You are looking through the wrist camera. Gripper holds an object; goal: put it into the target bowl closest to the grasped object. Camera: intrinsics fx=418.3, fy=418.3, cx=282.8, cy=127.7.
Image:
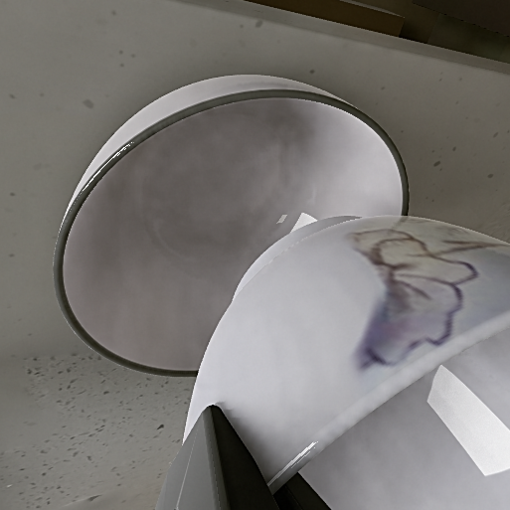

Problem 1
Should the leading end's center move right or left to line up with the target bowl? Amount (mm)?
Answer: 13 mm left
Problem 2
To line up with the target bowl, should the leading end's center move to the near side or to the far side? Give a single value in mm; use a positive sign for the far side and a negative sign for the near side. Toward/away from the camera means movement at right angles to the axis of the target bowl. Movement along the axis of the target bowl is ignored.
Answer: -17
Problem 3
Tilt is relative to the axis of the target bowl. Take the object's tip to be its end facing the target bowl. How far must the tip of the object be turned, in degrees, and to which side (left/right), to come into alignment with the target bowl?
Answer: 3 degrees, right
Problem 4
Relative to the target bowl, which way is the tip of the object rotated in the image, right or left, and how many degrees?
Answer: Left, 3 degrees
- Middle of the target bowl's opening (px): [255, 257]
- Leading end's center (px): [316, 288]
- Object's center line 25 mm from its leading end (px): [357, 358]
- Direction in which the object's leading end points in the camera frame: [-0.38, -0.43, 0.82]
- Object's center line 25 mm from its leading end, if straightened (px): [353, 360]
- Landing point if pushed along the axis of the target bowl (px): [307, 270]
